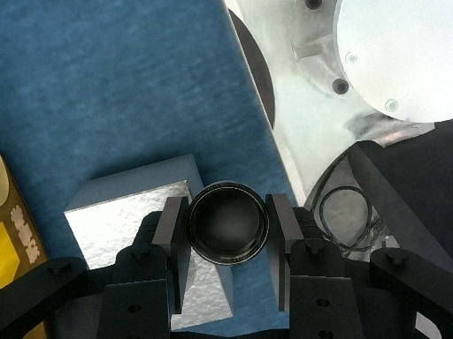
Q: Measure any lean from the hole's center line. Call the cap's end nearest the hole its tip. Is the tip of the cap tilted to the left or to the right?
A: The tip is tilted to the right.
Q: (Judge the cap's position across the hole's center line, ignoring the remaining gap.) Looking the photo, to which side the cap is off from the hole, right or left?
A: Right
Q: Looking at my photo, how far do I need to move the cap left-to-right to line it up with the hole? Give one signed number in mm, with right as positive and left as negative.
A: -22 mm
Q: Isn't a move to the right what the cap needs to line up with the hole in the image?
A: No
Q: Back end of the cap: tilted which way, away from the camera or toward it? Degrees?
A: Toward the camera, 16°
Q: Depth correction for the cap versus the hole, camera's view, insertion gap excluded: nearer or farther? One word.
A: farther
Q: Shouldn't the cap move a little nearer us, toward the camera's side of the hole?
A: No
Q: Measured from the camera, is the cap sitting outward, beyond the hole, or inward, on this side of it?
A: Inward
